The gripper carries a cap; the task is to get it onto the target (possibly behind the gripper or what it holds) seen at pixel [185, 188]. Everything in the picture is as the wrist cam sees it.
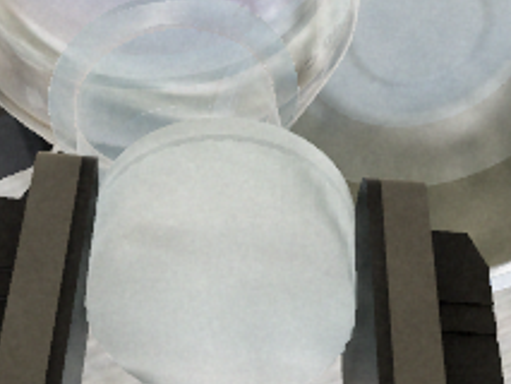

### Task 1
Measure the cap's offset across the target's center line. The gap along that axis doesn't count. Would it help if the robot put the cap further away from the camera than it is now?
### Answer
No
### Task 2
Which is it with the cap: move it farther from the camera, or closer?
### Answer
Move it closer to the camera, 2.7 mm.
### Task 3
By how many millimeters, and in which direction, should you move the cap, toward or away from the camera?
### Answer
2.7 mm toward the camera
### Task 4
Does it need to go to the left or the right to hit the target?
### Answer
left
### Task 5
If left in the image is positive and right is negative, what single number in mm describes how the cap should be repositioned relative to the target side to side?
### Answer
+3.9 mm
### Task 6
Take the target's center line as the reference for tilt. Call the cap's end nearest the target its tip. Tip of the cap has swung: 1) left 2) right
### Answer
2
